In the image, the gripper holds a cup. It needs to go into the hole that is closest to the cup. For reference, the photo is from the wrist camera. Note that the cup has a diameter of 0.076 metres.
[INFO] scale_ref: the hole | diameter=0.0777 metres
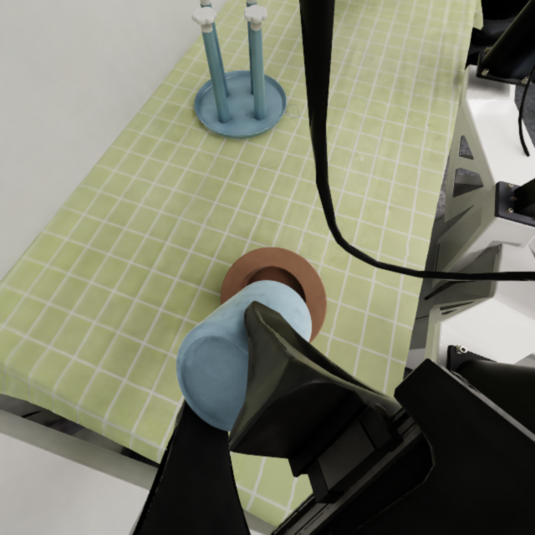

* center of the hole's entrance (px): [269, 301]
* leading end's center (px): [268, 322]
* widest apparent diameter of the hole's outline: 72 px
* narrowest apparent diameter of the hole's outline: 68 px
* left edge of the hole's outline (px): [236, 300]
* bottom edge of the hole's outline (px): [269, 337]
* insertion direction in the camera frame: [0.25, -0.01, 0.97]
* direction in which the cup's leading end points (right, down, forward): [0.31, -0.08, 0.95]
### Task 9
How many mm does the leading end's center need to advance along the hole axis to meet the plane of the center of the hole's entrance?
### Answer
Can't tell exactly from this far: probably 25 to 47 mm. A closer look would settle it.
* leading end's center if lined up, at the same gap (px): [260, 309]
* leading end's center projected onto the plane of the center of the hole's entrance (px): [276, 312]
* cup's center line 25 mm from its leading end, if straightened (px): [260, 331]
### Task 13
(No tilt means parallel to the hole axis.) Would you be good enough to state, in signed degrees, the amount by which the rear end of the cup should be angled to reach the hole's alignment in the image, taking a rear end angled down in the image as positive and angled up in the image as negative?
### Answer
-4°
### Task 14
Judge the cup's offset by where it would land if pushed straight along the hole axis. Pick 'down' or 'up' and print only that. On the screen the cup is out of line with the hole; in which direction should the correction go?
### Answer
up
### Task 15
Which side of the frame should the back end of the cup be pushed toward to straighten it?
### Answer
Right
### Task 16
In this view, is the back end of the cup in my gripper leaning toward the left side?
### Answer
Yes
